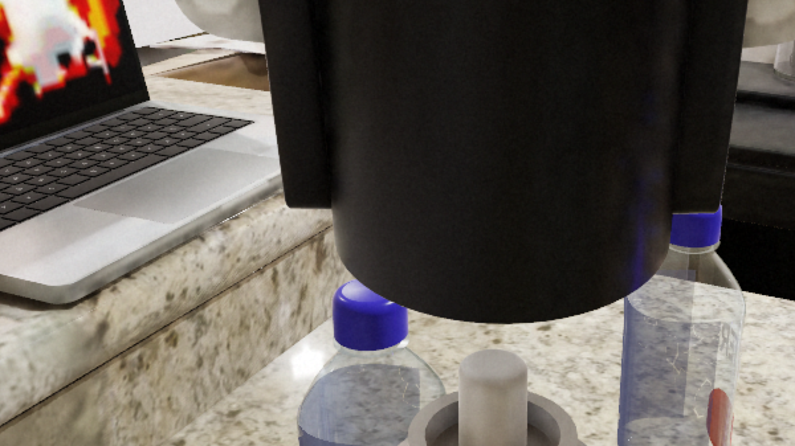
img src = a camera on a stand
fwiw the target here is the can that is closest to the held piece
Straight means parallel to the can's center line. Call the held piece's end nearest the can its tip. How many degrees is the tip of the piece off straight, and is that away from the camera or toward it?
8°, away from the camera
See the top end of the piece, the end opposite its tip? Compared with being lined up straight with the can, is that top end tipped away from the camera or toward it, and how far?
Toward the camera, 8 degrees.
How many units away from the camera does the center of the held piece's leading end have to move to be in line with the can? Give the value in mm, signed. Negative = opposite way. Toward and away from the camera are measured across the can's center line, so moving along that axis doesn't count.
+6.2
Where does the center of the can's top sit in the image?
(492, 363)
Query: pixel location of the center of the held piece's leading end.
(502, 225)
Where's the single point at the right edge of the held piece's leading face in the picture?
(668, 226)
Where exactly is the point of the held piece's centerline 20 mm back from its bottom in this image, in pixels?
(503, 107)
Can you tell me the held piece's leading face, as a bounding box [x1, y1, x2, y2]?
[334, 152, 670, 325]
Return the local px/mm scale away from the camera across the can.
3.0
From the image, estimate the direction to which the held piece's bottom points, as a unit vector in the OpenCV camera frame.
[0.00, 0.88, 0.48]
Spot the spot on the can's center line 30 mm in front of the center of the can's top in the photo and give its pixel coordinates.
(493, 200)
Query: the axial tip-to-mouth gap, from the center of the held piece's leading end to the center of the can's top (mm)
28.1
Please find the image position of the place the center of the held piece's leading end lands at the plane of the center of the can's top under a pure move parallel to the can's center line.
(501, 382)
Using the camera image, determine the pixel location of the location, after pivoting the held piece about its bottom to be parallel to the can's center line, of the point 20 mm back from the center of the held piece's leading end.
(503, 100)
